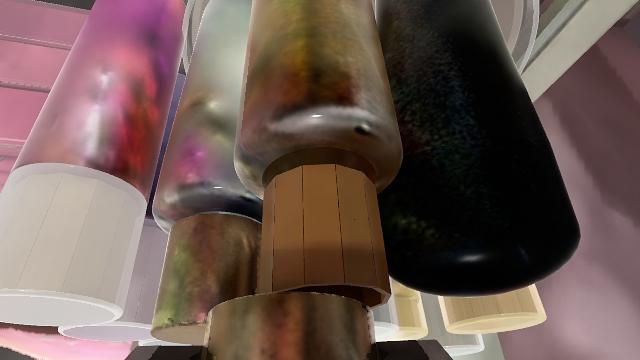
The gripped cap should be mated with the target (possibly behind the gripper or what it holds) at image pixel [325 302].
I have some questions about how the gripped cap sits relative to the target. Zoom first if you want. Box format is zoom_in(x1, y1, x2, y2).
zoom_in(150, 30, 480, 360)
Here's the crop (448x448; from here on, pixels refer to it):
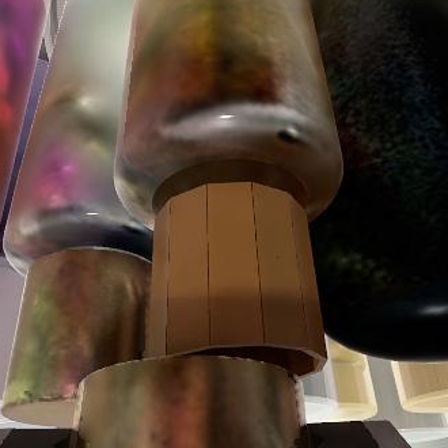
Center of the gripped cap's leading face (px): (192, 390)
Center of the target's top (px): (238, 370)
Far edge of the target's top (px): (235, 389)
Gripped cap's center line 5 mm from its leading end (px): (192, 419)
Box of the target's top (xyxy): [147, 343, 326, 389]
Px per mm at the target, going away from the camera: 1.3
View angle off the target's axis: 77°
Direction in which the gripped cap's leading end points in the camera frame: [-0.03, -0.81, 0.58]
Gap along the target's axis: 0.004 m
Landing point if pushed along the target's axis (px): (192, 369)
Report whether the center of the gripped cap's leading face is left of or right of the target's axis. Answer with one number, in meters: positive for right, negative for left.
-0.009
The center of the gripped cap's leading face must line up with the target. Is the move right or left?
Right
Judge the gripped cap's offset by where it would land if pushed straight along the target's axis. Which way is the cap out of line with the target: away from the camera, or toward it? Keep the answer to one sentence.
It is out of line toward the camera.
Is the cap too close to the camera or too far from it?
Too close
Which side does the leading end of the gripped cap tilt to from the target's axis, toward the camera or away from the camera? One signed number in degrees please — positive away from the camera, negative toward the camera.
3
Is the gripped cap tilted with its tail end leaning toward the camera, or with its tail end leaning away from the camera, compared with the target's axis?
Toward
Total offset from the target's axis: 0.009 m
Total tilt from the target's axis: 3°
